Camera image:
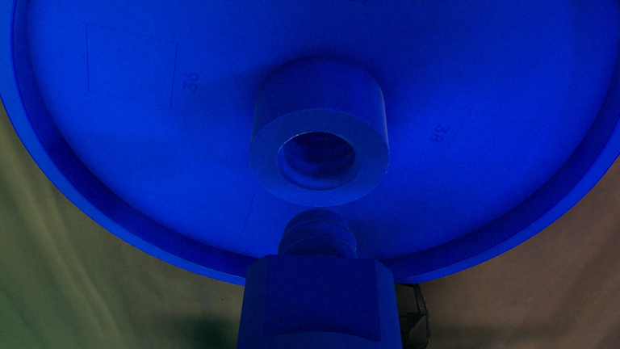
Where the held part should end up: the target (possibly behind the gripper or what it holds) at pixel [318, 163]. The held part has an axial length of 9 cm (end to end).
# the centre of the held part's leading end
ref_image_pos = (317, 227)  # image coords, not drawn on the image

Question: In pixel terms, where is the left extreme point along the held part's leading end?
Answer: (287, 227)
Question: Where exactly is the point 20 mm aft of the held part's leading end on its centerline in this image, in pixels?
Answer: (317, 282)
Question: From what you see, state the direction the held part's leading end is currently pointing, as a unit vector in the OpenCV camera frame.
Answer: [0.01, -0.65, 0.76]
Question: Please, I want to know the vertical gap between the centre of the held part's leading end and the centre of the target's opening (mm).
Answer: 21 mm
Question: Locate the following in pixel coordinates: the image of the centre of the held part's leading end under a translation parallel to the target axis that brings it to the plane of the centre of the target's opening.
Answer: (318, 173)
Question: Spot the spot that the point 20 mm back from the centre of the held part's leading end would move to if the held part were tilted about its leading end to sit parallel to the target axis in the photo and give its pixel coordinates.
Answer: (316, 287)
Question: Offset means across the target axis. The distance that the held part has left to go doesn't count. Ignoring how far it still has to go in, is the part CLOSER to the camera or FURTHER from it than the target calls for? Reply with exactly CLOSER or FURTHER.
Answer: FURTHER
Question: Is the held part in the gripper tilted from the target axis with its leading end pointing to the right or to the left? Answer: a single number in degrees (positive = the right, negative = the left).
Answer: 0
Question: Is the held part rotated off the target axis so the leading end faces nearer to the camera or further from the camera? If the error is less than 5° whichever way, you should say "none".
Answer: further
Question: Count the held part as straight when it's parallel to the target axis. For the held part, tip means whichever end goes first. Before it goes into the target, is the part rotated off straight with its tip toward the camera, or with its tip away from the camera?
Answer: It's rotated with its tip away from the camera.
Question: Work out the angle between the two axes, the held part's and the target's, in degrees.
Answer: 7°
